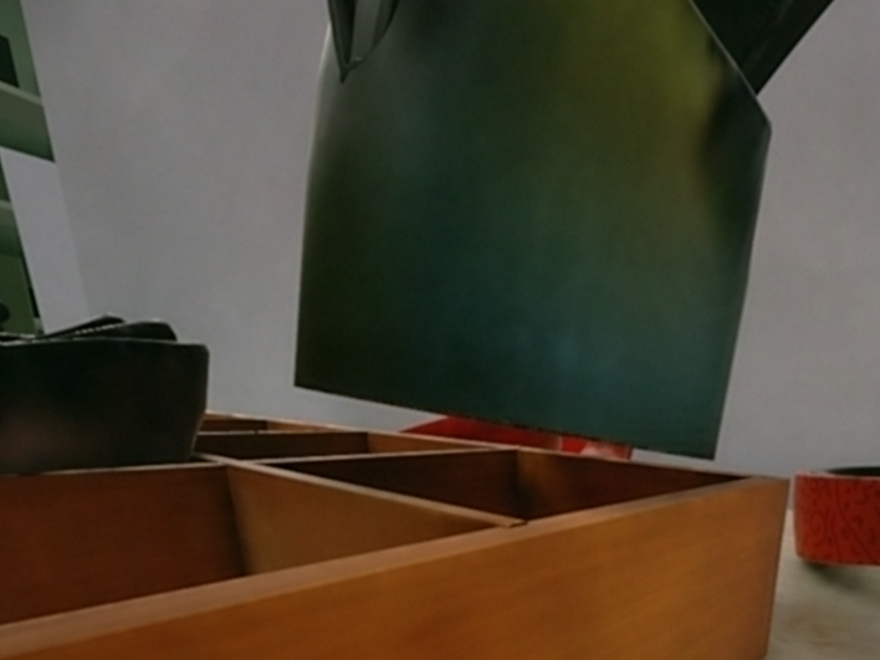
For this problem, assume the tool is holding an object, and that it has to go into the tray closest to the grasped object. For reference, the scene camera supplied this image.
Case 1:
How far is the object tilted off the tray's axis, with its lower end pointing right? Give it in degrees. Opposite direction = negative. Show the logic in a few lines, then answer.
Lower end at (518, 430)
50 mm back along its center line: (550, 185)
If it were straight, that would be at (516, 170)
The difference has a component of 34.7 px right
At about 5.0 px/mm, that's 34.7 / 5.0 = 6.9 mm
Its back end leans asin(6.9 / 50) = 8° that way, so its lower end points left
So: -8
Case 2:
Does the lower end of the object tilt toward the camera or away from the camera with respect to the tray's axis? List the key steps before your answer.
If it were straight, the object would be seen about 87° from end-on
It's seen about 91° from end-on
Its back end leans 91 - 87 = 4° away from the camera, so its lower end points toward the camera
So: Toward
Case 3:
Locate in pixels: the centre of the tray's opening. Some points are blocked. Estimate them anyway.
(517, 471)
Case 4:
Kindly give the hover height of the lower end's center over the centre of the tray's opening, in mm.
9.0 mm
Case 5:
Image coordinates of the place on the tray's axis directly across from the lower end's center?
(516, 430)
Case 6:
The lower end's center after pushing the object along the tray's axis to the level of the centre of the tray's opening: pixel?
(518, 470)
